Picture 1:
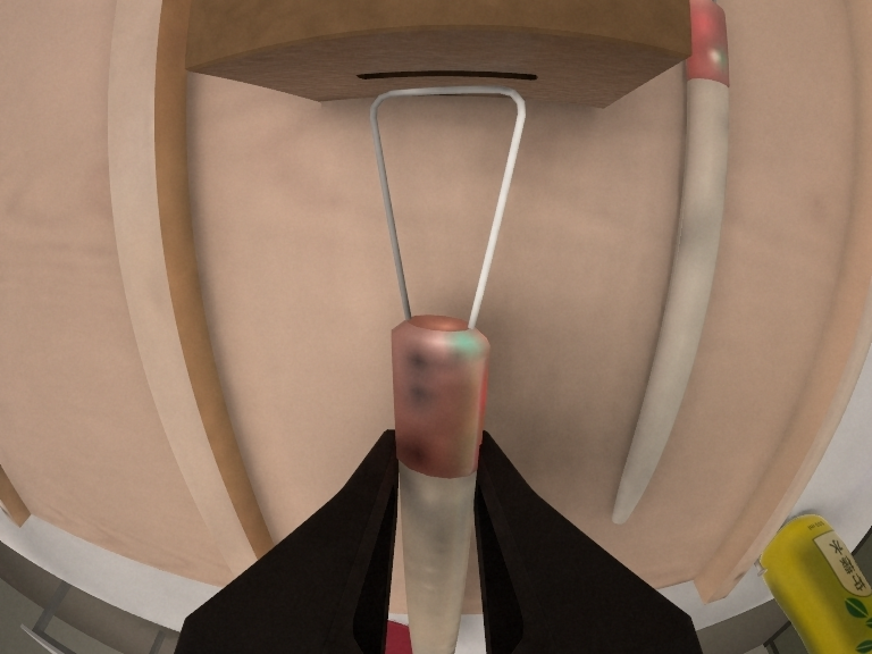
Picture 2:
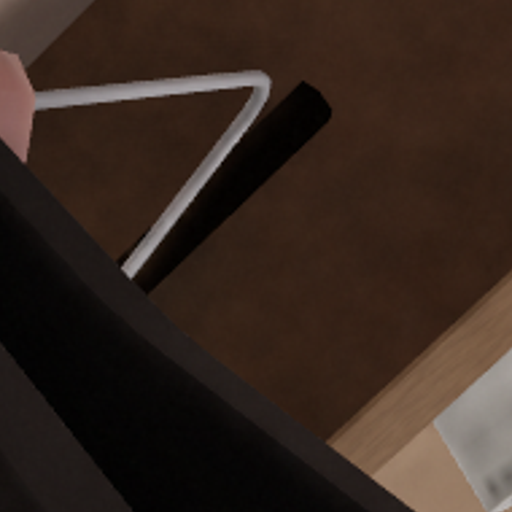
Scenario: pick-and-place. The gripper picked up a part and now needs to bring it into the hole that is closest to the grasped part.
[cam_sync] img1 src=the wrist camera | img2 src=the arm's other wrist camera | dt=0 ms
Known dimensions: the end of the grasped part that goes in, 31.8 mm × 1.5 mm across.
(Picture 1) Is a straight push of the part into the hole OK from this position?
No. Roll the part 8° clockwise, as seen from its rear end. Then push it straight in.
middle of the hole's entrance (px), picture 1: (444, 73)
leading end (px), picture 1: (443, 86)
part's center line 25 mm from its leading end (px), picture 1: (442, 209)
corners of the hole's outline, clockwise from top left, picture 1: (353, 74), (539, 74), (537, 80), (362, 79)
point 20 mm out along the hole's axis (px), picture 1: (441, 172)
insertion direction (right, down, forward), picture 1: [0.03, -0.92, -0.39]
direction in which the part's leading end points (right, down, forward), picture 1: [0.01, -0.92, -0.39]
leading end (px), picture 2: (185, 201)
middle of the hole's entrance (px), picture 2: (198, 213)
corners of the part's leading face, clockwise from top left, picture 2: (262, 88), (273, 98), (108, 312), (98, 303)
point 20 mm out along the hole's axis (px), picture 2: (121, 202)
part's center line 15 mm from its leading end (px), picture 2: (124, 195)
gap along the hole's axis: 2 mm
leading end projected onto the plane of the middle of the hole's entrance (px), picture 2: (193, 202)
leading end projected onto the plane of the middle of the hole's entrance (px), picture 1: (444, 74)

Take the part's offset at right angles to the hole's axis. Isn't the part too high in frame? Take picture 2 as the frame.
Yes

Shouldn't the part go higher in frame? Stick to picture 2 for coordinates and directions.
No
